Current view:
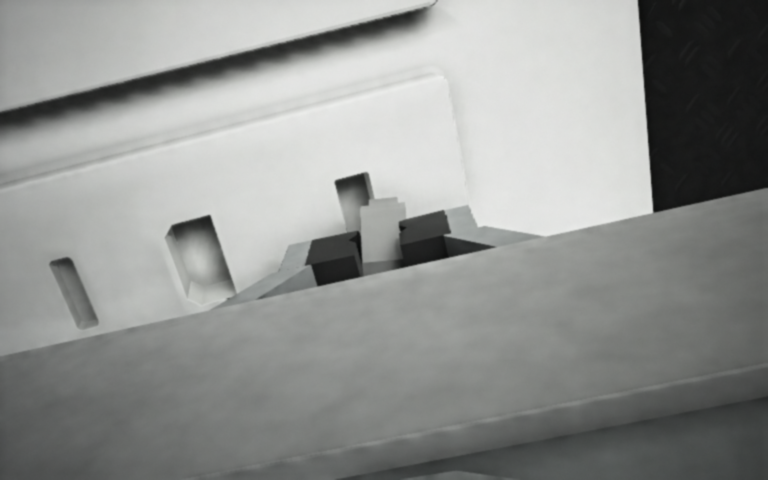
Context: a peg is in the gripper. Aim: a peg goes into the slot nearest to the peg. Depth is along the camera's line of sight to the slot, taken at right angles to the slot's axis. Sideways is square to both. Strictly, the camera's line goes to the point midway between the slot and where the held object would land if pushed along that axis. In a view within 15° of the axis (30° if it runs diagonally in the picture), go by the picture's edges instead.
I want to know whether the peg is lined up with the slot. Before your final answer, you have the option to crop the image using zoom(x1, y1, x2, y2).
zoom(310, 120, 500, 310)
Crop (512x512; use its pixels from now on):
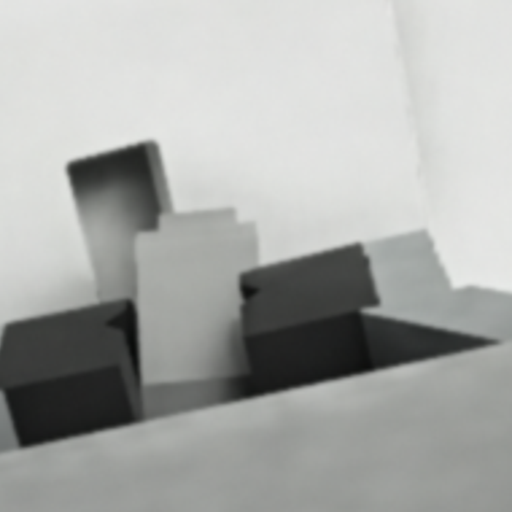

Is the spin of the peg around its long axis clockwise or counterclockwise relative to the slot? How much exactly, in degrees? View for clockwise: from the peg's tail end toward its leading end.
7° clockwise

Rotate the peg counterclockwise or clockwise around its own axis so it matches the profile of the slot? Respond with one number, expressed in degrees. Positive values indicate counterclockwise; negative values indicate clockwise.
+7

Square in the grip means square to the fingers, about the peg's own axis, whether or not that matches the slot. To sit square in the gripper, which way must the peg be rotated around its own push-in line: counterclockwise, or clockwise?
It must be rotated counterclockwise, by 8 degrees.

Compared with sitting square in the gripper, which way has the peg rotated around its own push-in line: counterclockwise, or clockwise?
It has rotated clockwise, by 8 degrees.

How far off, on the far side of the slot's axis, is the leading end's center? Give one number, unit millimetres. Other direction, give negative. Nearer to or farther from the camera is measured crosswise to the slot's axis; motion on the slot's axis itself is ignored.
+5.4

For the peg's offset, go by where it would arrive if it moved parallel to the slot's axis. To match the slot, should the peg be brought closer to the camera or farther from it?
Closer

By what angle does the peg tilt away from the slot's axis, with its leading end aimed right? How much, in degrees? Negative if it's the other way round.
+10

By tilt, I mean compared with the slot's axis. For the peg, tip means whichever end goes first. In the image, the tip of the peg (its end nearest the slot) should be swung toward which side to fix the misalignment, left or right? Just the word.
left
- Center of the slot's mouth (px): (139, 266)
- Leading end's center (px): (208, 314)
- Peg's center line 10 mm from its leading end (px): (208, 358)
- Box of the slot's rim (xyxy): [64, 139, 210, 388]
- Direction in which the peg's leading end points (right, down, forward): [0.00, -0.35, 0.94]
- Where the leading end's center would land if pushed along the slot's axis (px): (200, 301)
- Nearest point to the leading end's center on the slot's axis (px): (145, 278)
